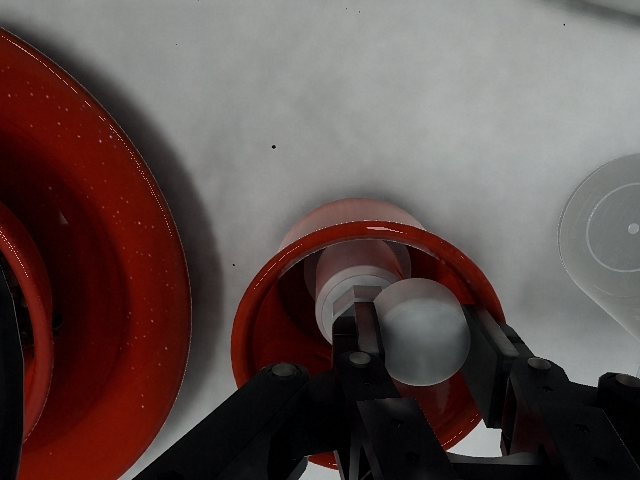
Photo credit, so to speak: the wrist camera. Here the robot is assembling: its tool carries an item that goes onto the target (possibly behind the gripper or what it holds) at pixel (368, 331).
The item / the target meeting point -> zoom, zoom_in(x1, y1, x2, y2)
zoom_in(300, 150, 550, 400)
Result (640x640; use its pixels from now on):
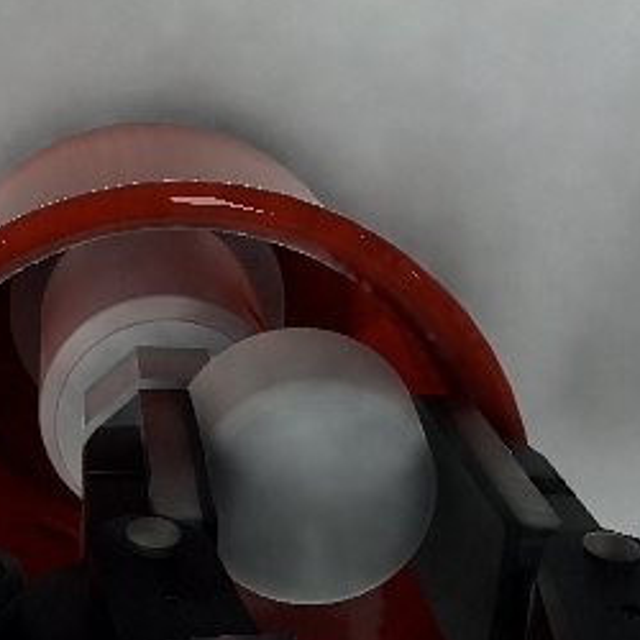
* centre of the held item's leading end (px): x=293, y=443
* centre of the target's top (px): x=174, y=464
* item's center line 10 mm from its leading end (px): x=307, y=479
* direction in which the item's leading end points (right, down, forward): [0.02, -0.28, 0.96]
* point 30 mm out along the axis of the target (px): x=194, y=580
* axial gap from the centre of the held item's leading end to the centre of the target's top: 6.7 mm
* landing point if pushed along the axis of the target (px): x=285, y=422
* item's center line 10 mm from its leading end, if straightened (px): x=307, y=478
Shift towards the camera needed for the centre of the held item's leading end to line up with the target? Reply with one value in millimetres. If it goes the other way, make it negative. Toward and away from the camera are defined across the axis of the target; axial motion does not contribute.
-1.9
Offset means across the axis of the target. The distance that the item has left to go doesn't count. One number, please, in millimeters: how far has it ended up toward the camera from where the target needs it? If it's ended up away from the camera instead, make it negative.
+1.9 mm
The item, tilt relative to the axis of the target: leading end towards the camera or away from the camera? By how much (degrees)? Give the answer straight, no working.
1° towards
